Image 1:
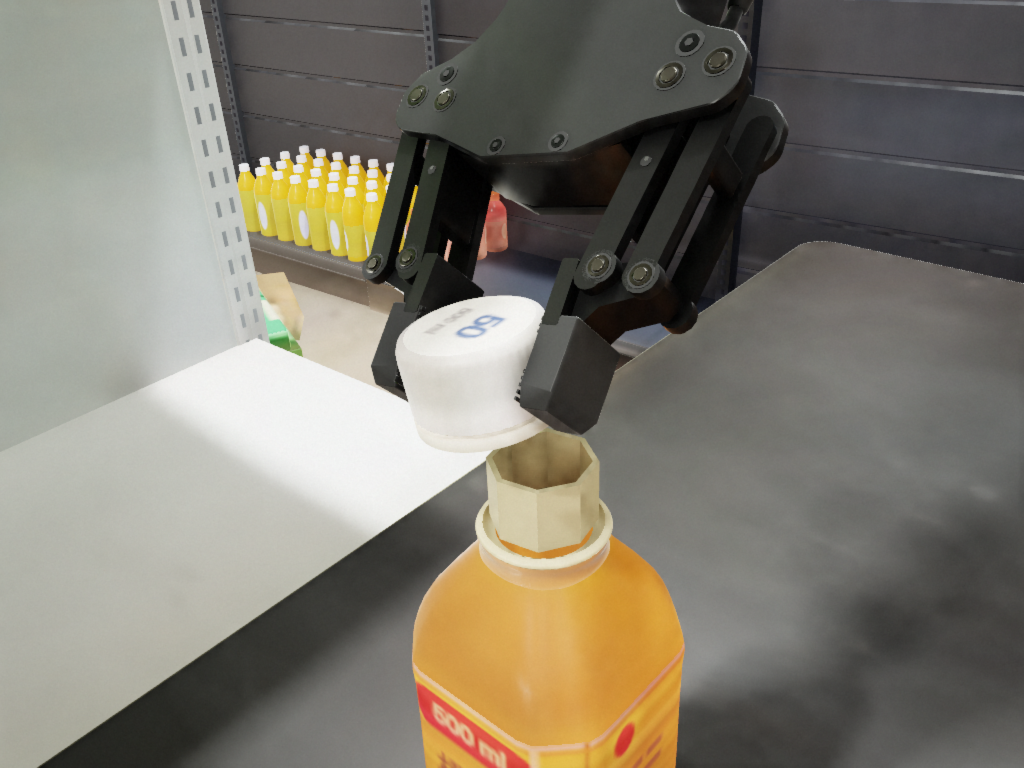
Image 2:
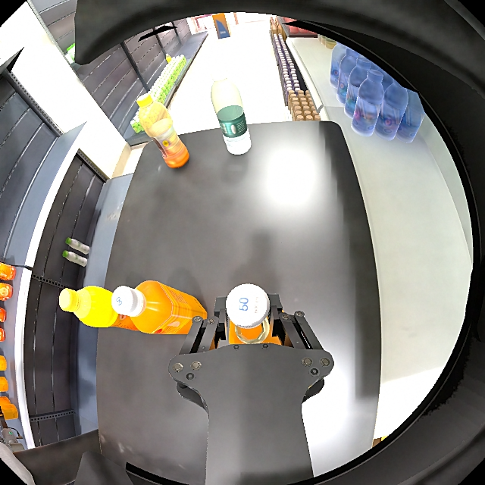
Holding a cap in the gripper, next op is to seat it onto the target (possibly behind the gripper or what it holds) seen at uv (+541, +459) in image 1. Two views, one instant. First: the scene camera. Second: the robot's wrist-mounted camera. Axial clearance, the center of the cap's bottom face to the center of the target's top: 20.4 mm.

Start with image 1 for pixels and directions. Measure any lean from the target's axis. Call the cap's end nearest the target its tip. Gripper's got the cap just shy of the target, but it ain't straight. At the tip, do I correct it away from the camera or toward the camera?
Away

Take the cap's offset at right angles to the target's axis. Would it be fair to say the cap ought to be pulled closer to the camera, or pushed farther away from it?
pushed

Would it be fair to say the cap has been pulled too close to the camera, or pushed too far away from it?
pulled

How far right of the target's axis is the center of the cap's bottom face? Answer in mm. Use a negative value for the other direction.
-10.7

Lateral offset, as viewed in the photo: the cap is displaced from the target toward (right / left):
Left

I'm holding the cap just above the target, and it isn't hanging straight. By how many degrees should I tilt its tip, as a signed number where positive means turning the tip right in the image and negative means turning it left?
-10°
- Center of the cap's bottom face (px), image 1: (491, 411)
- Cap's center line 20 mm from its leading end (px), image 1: (470, 327)
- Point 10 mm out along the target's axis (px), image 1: (540, 423)
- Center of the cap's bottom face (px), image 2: (247, 308)
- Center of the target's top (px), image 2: (249, 327)
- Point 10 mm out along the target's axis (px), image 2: (247, 327)
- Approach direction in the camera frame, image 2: [0.17, 0.37, 0.91]
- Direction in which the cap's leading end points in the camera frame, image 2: [0.01, 0.44, 0.90]
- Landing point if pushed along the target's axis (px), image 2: (250, 310)
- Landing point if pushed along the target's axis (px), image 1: (496, 489)
